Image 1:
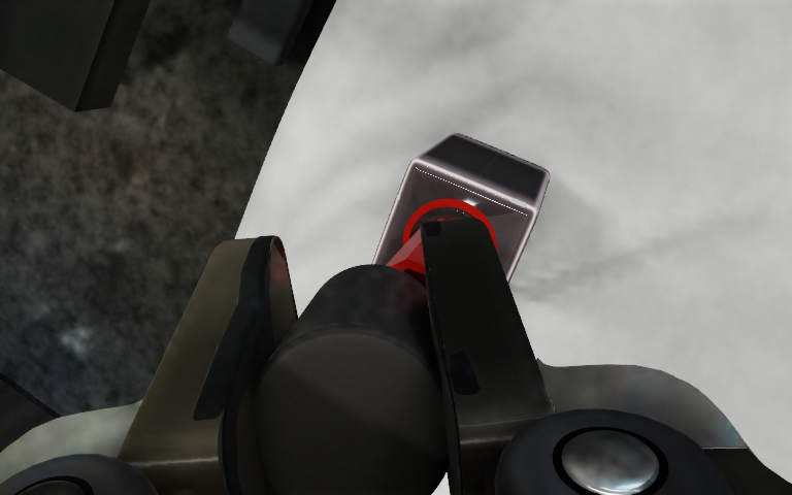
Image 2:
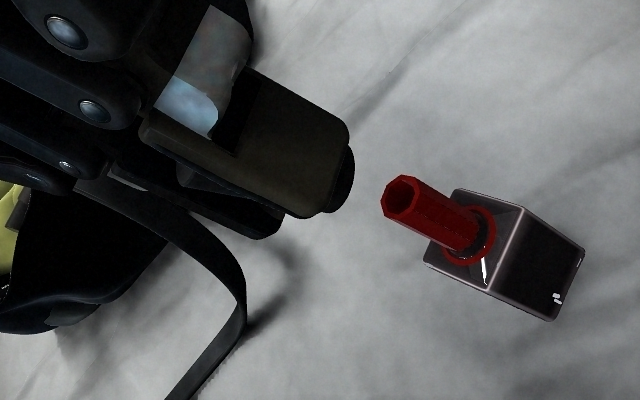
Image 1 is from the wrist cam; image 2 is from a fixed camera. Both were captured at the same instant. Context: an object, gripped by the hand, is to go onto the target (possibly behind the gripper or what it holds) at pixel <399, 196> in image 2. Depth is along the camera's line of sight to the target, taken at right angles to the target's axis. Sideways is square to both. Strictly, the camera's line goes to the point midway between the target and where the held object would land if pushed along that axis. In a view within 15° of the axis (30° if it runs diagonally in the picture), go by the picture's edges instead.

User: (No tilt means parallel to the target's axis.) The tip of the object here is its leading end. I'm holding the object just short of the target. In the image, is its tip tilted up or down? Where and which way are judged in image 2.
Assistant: Up
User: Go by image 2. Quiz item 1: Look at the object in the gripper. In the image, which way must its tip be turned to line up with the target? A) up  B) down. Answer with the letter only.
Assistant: B
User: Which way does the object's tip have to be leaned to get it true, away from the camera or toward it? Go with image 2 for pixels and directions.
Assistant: Away
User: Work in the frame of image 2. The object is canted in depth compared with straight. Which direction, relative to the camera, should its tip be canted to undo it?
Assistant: Away from the camera
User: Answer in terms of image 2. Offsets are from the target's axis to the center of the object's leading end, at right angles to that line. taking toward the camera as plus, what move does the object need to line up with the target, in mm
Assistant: -1.4 mm
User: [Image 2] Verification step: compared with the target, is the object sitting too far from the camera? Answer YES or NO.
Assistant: NO
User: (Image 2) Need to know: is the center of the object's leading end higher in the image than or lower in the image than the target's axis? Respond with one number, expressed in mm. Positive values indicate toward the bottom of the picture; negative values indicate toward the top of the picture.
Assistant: +3.4
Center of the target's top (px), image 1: (410, 299)
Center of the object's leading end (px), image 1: (373, 331)
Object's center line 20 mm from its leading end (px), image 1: (362, 377)
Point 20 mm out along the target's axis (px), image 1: (377, 349)
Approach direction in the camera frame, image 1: [0.23, -0.26, 0.94]
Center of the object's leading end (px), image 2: (334, 177)
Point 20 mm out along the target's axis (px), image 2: (346, 167)
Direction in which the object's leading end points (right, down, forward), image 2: [0.85, 0.17, 0.49]
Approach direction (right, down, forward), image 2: [0.71, 0.34, 0.62]
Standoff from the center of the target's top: 22.8 mm
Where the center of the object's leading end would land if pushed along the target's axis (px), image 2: (396, 210)
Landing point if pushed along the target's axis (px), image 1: (412, 276)
